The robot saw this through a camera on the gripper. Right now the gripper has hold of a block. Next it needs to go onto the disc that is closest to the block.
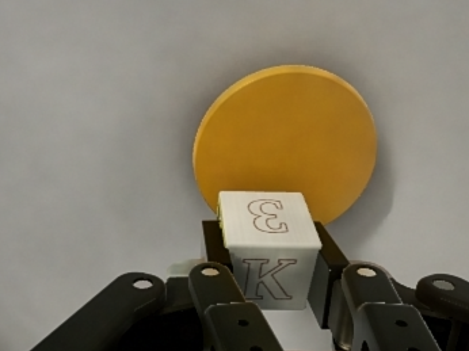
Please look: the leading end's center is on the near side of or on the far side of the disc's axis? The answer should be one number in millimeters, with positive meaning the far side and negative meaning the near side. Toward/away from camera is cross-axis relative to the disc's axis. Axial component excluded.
11.3
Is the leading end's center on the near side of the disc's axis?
No
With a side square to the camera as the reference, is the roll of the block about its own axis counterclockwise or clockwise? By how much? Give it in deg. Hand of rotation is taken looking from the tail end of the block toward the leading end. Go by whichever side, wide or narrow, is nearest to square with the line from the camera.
Clockwise, 16.5 degrees
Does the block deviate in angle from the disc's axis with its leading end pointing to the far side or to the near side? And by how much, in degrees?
Near side, 4.5 degrees
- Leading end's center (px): (255, 223)
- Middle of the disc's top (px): (285, 163)
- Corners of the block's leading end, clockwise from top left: (218, 189), (302, 190), (289, 254), (213, 253)
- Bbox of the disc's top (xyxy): [194, 70, 378, 238]
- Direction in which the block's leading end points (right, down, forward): [-0.02, -0.60, 0.80]
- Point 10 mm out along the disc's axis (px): (289, 175)
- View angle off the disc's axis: 28.2 degrees
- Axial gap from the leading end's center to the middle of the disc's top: 18.2 mm
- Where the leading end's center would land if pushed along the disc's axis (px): (250, 199)
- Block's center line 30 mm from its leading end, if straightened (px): (266, 274)
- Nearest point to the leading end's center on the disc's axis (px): (293, 185)
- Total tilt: 4.6 degrees
